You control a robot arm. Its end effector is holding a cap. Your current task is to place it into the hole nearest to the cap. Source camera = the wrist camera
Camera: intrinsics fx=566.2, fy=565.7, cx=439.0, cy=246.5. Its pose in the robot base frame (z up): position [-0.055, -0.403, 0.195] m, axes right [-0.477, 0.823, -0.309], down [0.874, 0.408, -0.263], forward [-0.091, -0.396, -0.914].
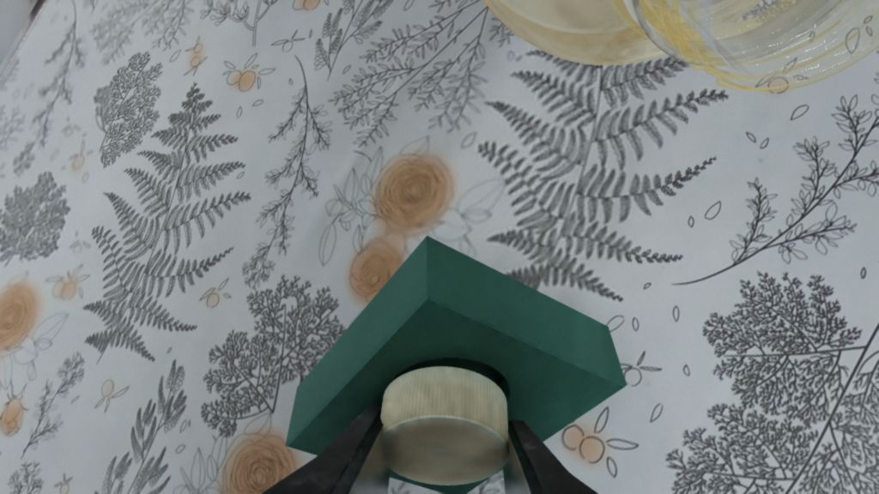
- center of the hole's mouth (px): (448, 396)
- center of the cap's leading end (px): (444, 404)
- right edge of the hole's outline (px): (510, 394)
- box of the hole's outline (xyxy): [387, 357, 509, 429]
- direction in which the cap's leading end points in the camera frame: [0.05, -0.65, 0.76]
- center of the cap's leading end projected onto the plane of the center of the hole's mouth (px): (444, 391)
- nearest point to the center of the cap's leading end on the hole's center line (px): (449, 408)
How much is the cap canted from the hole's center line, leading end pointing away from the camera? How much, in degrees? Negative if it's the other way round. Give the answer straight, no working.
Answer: 0.7
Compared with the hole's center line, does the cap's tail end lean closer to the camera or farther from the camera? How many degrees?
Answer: 0.7° closer
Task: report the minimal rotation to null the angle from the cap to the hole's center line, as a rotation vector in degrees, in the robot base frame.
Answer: [-2, 0, 3]
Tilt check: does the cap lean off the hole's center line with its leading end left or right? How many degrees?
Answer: 3.6° right
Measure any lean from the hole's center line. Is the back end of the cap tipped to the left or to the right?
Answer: left
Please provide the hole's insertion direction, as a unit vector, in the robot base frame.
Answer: [-0.64, -0.58, -0.51]
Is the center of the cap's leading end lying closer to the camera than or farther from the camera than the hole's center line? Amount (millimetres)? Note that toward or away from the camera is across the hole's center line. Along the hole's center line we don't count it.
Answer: 2 mm closer
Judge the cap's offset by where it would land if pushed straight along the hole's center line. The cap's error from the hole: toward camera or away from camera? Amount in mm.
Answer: Toward camera, 2 mm.
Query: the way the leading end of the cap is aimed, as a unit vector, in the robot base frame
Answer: [-0.66, -0.53, -0.54]
